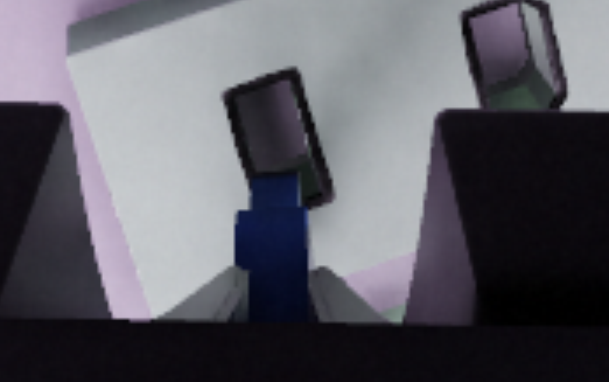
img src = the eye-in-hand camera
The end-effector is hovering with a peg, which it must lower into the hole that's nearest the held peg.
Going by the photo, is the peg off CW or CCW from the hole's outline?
It's off 8° CW.
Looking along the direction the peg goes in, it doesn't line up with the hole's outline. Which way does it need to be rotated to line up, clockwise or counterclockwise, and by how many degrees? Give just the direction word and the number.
counterclockwise 8
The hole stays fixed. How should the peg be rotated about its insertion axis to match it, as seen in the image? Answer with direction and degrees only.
counterclockwise 8 degrees
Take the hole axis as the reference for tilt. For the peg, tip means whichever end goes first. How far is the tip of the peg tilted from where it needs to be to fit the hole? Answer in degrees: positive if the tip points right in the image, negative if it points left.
+12°
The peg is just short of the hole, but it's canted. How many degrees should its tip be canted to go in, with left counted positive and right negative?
+12°
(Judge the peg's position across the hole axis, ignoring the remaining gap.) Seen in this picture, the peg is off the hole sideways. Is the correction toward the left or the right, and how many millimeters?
Toward the right, 2.7 mm
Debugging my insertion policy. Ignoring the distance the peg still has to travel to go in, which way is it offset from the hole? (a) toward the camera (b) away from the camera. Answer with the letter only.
b
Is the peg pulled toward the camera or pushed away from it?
pushed
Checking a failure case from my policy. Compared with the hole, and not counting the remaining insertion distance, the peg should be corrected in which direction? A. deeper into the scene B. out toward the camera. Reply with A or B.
B
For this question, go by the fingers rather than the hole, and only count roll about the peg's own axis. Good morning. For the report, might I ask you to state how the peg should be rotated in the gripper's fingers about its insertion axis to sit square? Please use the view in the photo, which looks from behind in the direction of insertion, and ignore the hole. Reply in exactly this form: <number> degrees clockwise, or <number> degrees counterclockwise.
7 degrees clockwise
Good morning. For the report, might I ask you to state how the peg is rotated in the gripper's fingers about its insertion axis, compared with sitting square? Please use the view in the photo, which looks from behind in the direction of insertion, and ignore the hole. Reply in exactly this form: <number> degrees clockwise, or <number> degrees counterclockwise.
7 degrees counterclockwise
